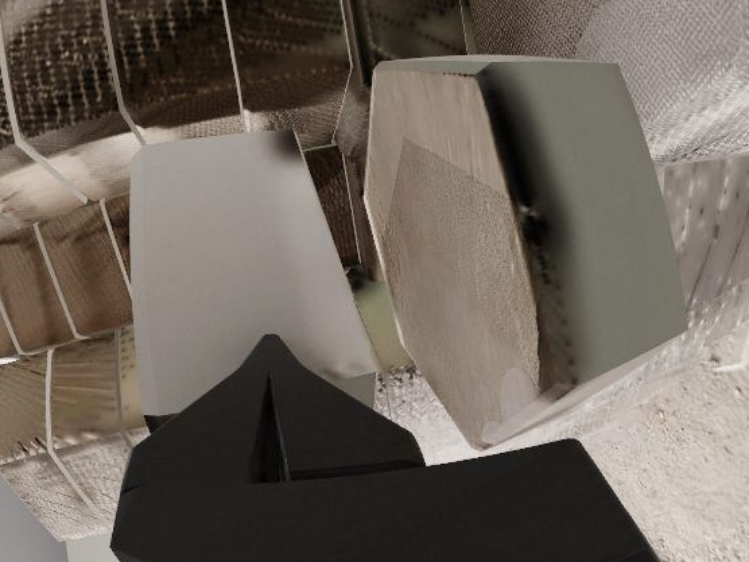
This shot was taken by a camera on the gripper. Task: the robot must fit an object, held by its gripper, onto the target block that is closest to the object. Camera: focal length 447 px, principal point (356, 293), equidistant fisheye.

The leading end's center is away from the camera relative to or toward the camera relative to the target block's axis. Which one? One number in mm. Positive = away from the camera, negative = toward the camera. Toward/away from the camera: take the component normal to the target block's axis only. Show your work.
Leading end at (303, 341), target block at (426, 256)
Gap along the axis ≈ 71.4 mm
Pushed straight on, it lands at (423, 308)
Its miss has a component of 16.4 px away from the camera
Scale that way ≈ 0.61 px/mm
Offset = 16.4 / 0.61 = 26.9 mm
Answer: 26.9
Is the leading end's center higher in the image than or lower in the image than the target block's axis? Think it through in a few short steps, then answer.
Leading end at (303, 341), target block at (426, 256)
Gap along the axis ≈ 71.4 mm
Pushed straight on, it lands at (423, 308)
Its miss has a component of 49.2 px down in the image
Scale that way ≈ 1.82 px/mm
Offset = 49.2 / 1.82 = 27.0 mm
Answer: lower
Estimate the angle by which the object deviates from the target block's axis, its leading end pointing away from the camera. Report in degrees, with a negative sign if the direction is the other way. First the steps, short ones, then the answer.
If it were straight, the object would be seen about 87° from end-on
It's seen about 79° from end-on
Its rear end leans 87 - 79 = 8° toward the camera, so its leading end points away from the camera
Answer: 8
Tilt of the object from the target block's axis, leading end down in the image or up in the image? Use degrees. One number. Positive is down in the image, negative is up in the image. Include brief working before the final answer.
Leading end at (303, 341)
50 mm back along its center line: (213, 358)
If it were straight, that would be at (215, 364)
The difference has a component of 7.5 px up in the image
At about 1.86 px/mm, that's 7.5 / 1.86 = 4.0 mm
Its rear end leans asin(4.0 / 50) = 5° that way, so its leading end points down in the image
Answer: 5
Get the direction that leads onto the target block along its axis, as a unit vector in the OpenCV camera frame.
[0.95, -0.25, 0.19]
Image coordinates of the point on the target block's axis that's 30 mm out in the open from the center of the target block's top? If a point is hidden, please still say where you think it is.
(372, 270)
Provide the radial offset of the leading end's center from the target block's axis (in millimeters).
38.1 mm
